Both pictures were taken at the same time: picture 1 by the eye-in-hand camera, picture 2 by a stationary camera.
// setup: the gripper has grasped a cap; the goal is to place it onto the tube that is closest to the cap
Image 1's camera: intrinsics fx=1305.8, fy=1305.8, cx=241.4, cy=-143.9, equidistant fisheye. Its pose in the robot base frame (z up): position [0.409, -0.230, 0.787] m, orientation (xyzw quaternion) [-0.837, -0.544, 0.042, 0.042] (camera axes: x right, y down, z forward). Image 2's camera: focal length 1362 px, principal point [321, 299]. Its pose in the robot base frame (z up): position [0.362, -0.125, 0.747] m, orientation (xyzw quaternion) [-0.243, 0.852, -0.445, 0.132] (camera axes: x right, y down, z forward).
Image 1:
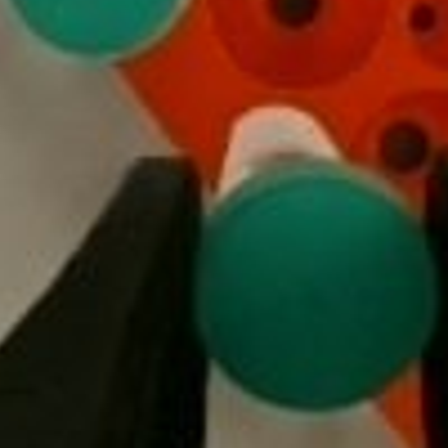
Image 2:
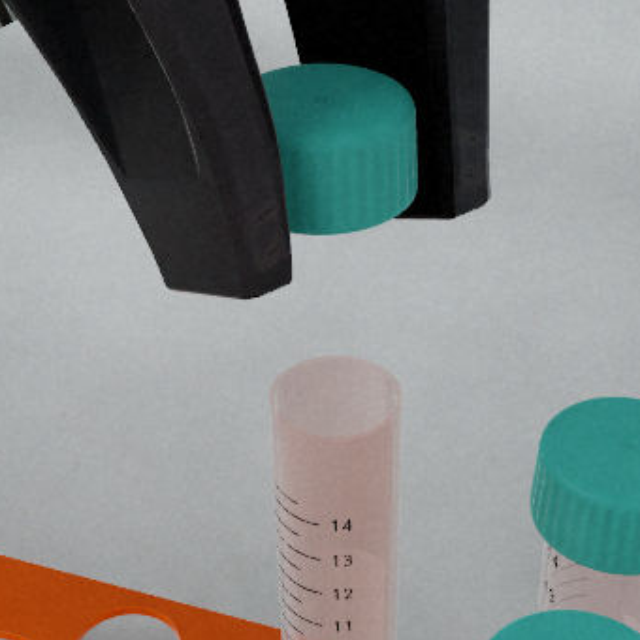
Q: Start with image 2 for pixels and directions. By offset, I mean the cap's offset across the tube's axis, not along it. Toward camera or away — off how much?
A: 0.9 mm toward the camera.
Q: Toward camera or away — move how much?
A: 0.9 mm away from the camera.
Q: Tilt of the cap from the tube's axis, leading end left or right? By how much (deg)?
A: 0°
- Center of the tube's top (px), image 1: [289, 218]
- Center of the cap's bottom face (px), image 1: [312, 273]
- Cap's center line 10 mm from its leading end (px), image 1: [315, 298]
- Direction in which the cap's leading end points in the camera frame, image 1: [0.03, 0.11, 0.99]
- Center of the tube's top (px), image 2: [335, 396]
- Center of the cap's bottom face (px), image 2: [321, 186]
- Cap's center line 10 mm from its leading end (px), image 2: [320, 104]
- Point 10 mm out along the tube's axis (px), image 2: [335, 331]
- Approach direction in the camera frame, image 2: [0.01, 0.82, 0.57]
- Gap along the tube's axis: 30.6 mm
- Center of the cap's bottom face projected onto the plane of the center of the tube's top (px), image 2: [323, 400]
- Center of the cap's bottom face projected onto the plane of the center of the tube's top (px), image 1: [304, 218]
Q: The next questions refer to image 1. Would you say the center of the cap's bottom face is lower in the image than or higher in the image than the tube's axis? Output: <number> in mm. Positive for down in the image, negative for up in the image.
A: 0.0
